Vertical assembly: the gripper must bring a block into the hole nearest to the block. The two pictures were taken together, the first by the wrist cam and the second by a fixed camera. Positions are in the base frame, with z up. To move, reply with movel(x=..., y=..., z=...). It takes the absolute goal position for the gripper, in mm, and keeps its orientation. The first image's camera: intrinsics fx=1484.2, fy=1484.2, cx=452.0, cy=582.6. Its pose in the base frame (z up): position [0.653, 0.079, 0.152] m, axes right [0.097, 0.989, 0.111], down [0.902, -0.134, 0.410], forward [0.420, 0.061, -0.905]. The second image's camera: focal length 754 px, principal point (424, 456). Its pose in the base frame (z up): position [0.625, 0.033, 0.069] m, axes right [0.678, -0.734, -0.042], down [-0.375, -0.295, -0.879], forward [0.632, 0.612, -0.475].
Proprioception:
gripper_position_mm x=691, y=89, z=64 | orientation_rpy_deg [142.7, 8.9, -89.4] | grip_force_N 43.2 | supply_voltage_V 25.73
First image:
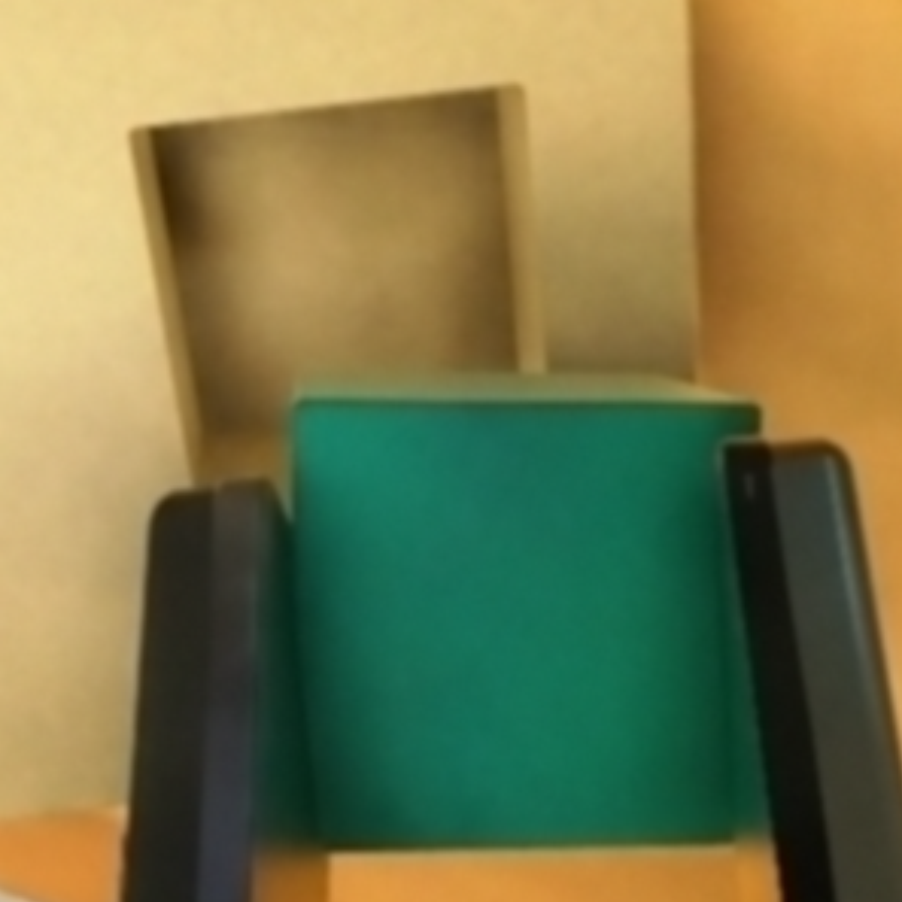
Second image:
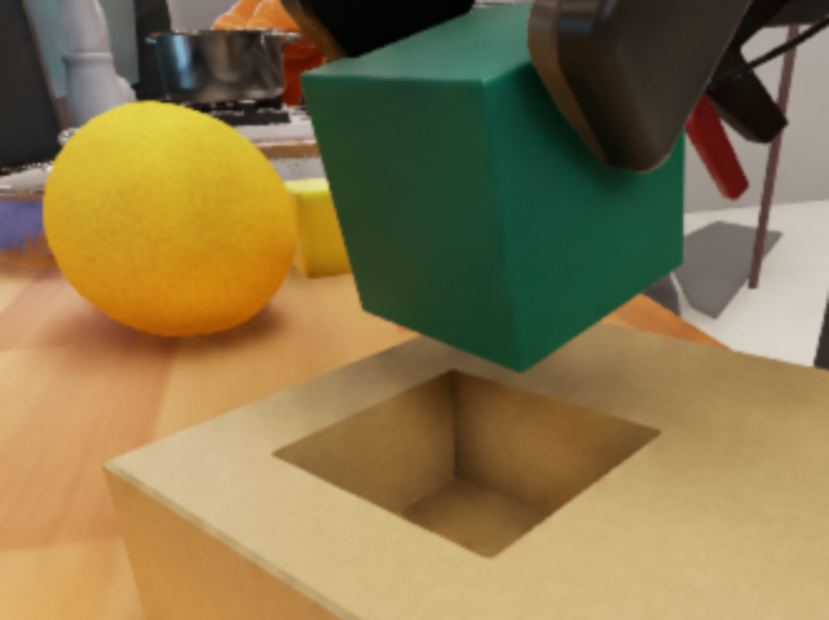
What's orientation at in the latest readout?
[142.7, 8.9, -89.4]
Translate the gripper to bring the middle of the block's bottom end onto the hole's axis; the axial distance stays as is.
movel(x=672, y=82, z=64)
